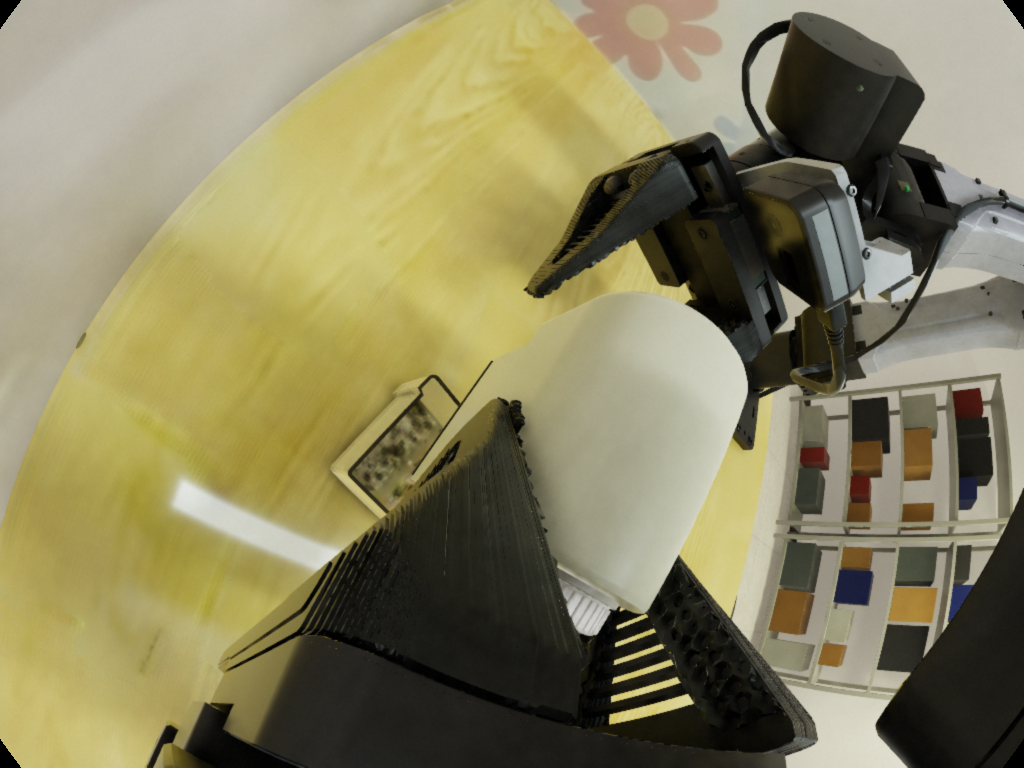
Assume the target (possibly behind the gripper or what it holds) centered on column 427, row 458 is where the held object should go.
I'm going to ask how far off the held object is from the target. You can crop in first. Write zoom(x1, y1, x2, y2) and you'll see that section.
zoom(310, 140, 880, 710)
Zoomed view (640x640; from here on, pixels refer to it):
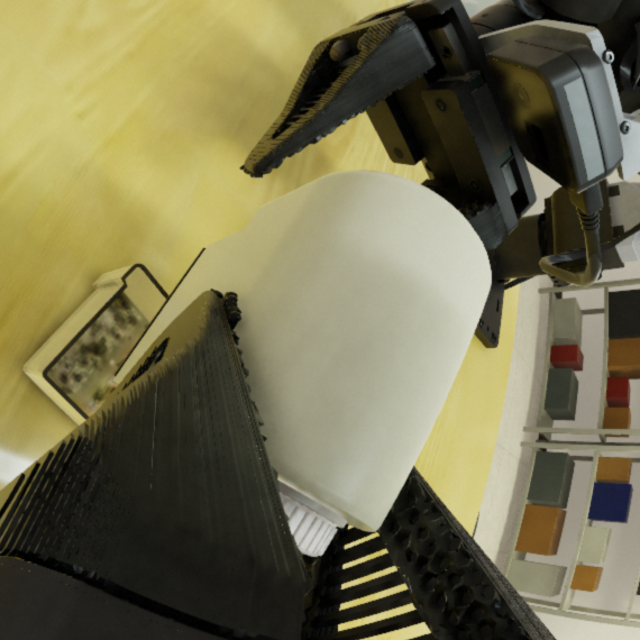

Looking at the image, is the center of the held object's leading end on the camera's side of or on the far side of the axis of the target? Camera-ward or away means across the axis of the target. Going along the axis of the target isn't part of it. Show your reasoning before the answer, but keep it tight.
Leading end at (221, 357), target at (132, 358)
Gap along the axis ≈ 41.8 mm
Pushed straight on, it lands at (153, 352)
Its miss has a component of 20.9 px away from the camera
Scale that way ≈ 2.37 px/mm
Offset = 20.9 / 2.37 = 8.8 mm
So: far side

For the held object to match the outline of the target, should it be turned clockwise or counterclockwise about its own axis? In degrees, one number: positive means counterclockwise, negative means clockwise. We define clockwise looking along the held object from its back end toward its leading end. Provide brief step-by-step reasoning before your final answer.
Across its leading end, its midline runs from (177, 424) to (262, 293)
Matched to the target, that would run from (168, 417) to (270, 301)
So it's rolled about 9° counterclockwise
So: -9

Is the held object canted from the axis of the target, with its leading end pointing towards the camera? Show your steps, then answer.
Leading end at (221, 357)
50 mm back along its center line: (318, 366)
If it were straight, that would be at (355, 363)
The difference has a component of 32.3 px towards the camera
At about 2.8 px/mm, that's 32.3 / 2.8 = 11.5 mm
Its back end leans asin(11.5 / 50) = 13° that way, so its leading end points away from the camera
So: no
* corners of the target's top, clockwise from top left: (140, 258), (213, 346), (126, 457), (34, 369)
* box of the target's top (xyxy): [34, 258, 213, 457]
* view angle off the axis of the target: 27 degrees
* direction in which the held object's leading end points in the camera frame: [-0.42, 0.12, 0.90]
